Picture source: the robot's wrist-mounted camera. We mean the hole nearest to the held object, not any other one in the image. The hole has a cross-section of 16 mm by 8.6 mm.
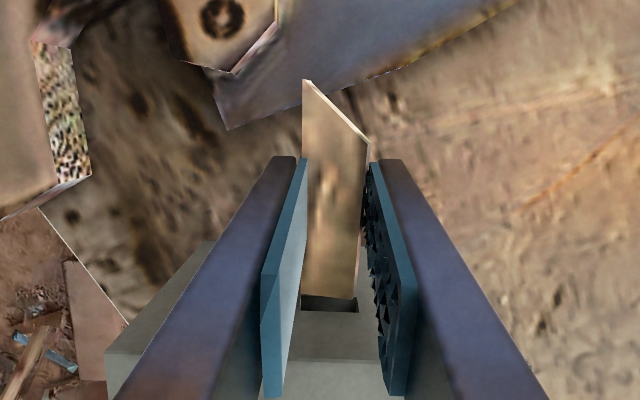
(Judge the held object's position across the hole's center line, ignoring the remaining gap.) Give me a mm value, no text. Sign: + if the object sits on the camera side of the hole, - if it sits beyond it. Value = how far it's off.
3
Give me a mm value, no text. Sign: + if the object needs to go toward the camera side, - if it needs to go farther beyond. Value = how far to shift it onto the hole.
-3
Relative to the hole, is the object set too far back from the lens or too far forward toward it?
Too far forward toward the lens, 3 mm.
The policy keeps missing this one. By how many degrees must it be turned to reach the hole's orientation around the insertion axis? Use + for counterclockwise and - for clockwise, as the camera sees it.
13°
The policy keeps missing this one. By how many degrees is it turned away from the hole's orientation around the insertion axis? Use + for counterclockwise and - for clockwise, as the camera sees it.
-13°
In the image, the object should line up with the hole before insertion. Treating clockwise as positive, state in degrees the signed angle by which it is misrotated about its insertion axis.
+13°
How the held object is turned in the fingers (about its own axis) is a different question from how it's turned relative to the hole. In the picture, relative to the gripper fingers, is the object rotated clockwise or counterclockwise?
It's rotated clockwise.
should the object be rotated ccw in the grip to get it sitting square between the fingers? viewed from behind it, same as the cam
yes
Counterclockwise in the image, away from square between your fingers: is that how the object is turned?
No
